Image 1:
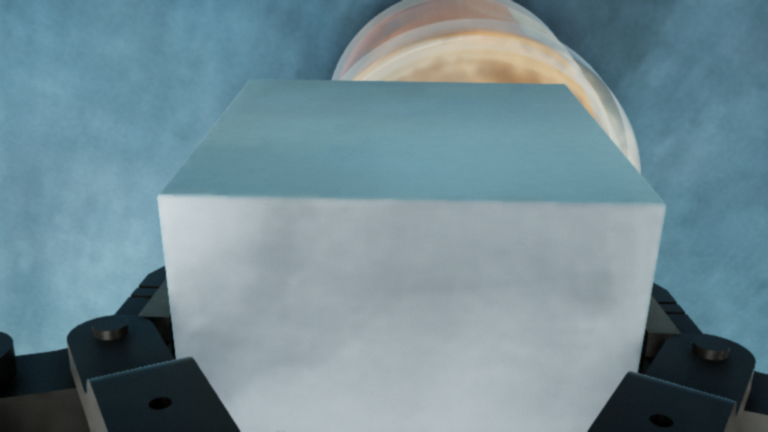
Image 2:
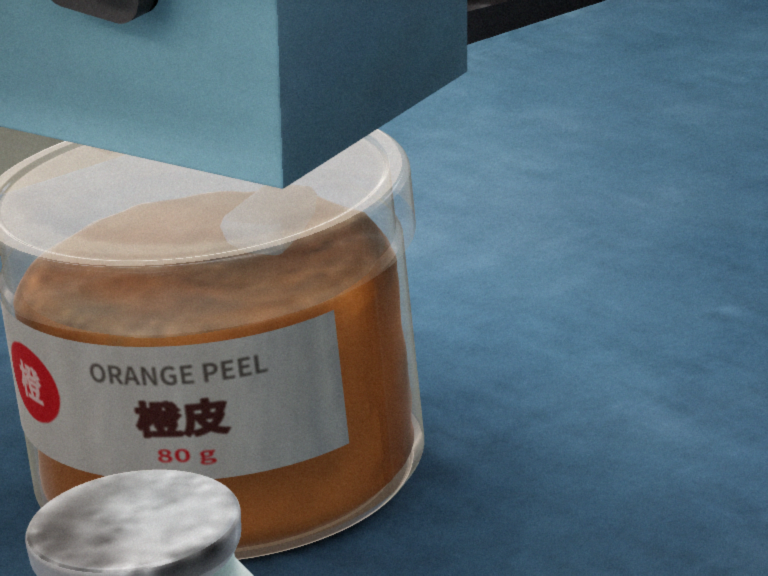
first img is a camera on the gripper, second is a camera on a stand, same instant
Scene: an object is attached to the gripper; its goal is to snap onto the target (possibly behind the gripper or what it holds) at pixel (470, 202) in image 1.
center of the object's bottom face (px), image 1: (403, 225)
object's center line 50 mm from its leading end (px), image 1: (404, 339)
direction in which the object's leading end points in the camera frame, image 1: [0.02, -0.40, 0.92]
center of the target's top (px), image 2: (191, 181)
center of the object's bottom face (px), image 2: (230, 97)
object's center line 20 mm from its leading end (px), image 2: (226, 1)
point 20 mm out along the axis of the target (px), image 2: (178, 84)
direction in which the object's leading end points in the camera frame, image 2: [0.01, 0.91, 0.42]
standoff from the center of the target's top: 11.5 mm
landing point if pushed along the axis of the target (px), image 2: (237, 151)
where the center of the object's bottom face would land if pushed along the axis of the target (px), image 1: (403, 203)
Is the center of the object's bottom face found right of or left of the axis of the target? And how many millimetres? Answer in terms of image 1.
left, 16.7 mm
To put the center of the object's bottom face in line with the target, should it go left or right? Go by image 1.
right
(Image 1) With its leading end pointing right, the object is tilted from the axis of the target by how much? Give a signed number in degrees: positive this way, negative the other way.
0
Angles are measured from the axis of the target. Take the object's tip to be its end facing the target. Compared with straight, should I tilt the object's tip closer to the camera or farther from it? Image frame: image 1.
Closer to the camera.
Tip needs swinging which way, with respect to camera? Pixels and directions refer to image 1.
Toward the camera.
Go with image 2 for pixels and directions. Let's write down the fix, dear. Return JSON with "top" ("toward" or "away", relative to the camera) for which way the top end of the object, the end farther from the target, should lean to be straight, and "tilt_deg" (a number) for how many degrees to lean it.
{"top": "away", "tilt_deg": 2}
